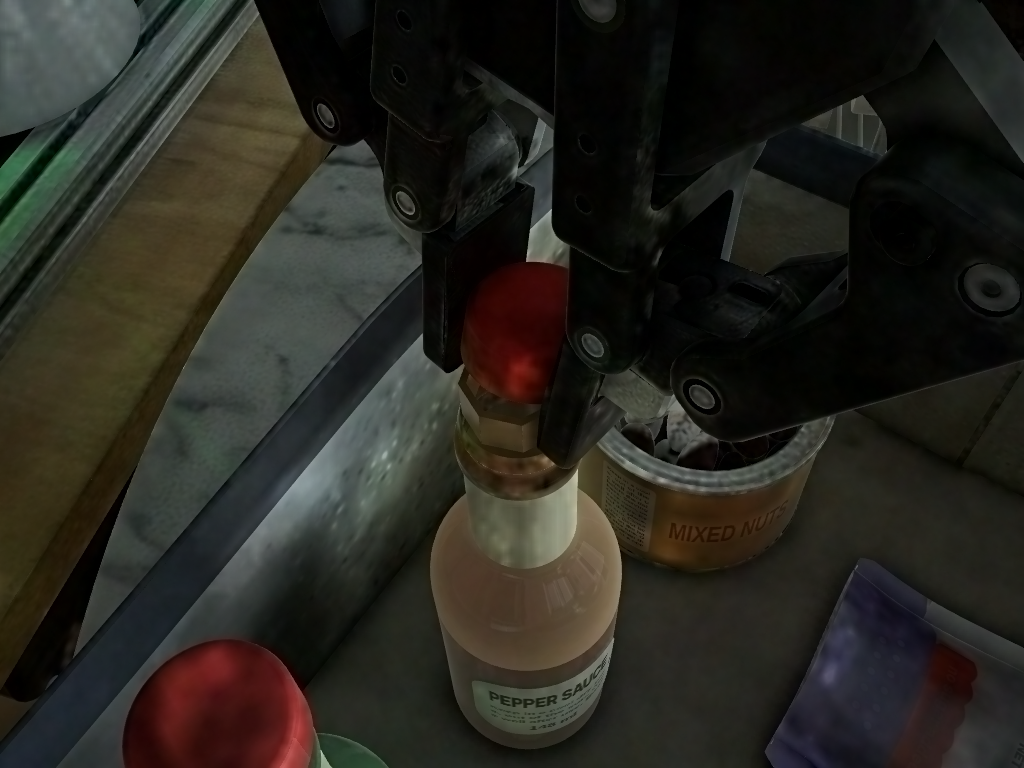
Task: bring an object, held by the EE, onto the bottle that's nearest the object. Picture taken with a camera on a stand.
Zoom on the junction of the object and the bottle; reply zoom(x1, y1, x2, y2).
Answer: zoom(420, 200, 670, 450)
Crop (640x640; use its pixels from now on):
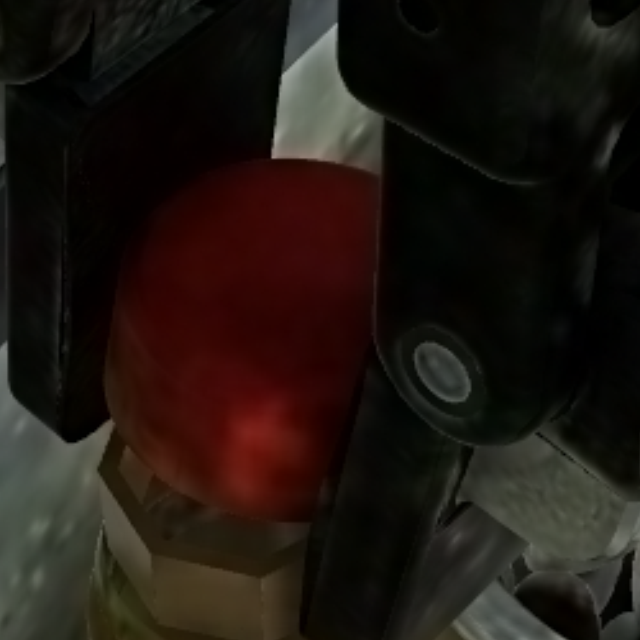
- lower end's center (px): (282, 390)
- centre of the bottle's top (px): (241, 453)
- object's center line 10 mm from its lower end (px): (294, 302)
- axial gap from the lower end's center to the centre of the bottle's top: 1.9 mm
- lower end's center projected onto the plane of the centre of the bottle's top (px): (283, 405)

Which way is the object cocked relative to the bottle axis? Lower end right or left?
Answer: left

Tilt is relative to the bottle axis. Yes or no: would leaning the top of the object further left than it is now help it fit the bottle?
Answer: yes

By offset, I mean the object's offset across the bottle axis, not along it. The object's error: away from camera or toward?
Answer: Away from the camera.
